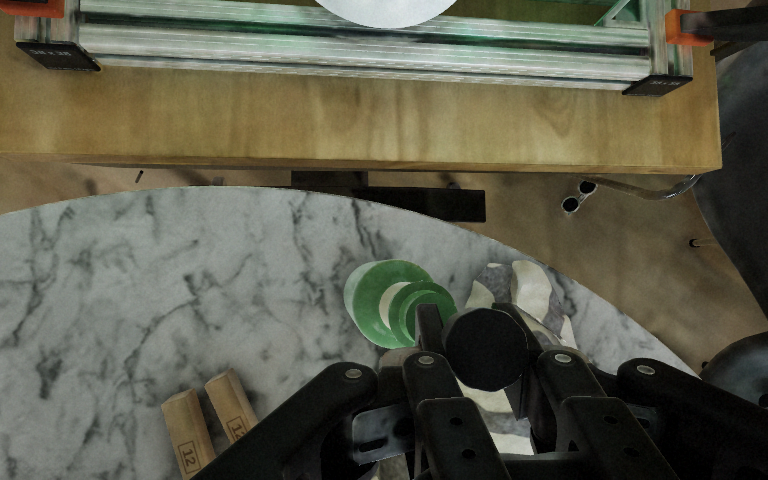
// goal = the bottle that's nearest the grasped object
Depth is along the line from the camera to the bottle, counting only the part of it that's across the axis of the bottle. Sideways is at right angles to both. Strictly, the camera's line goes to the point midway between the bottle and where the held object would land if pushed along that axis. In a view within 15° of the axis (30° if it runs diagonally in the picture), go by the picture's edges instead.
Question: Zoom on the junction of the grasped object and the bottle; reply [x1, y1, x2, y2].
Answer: [370, 240, 530, 400]
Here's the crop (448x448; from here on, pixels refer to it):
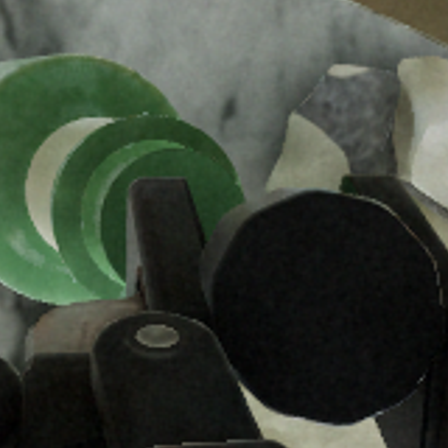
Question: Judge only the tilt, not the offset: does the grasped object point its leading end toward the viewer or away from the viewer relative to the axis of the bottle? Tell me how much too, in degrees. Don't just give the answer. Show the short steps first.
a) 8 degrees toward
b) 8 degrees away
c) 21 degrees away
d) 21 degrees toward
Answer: If it were straight, the grasped object would be seen about 20° from end-on
It's seen about 12° from end-on
Its tail end leans 20 - 12 = 8° toward the viewer, so its leading end points away from the viewer
Answer: b
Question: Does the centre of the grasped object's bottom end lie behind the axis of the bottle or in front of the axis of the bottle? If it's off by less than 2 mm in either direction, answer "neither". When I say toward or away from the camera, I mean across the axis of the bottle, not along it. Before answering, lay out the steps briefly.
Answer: Leading end at (298, 293), bottle at (175, 225)
Gap along the axis ≈ 32.8 mm
Pushed straight on, it lands at (217, 254)
Its miss has a component of 50.3 px away from the viewer
Scale that way ≈ 7.5 px/mm
Offset = 50.3 / 7.5 = 6.7 mm
Answer: Behind
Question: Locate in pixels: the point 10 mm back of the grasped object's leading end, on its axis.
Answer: (317, 304)
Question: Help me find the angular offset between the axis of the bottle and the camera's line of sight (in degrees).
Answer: 15 degrees
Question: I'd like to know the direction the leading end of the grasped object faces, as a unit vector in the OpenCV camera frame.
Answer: [0.01, 0.11, 0.99]
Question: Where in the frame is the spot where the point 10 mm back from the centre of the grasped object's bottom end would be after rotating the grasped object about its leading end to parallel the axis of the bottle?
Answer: (331, 309)
